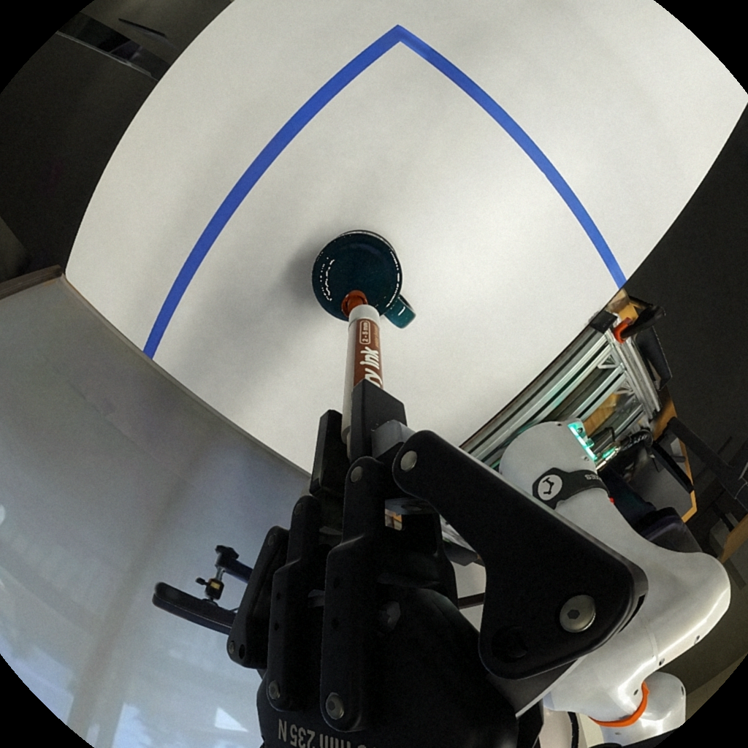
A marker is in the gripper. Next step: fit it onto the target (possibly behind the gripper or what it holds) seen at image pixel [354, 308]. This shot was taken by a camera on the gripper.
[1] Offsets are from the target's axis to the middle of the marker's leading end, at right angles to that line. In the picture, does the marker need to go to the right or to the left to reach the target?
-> It needs to go to the left.
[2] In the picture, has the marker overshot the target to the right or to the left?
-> It has overshot to the right.
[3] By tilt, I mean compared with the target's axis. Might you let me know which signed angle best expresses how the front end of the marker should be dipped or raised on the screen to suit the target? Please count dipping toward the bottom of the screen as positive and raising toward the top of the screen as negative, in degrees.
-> +13°
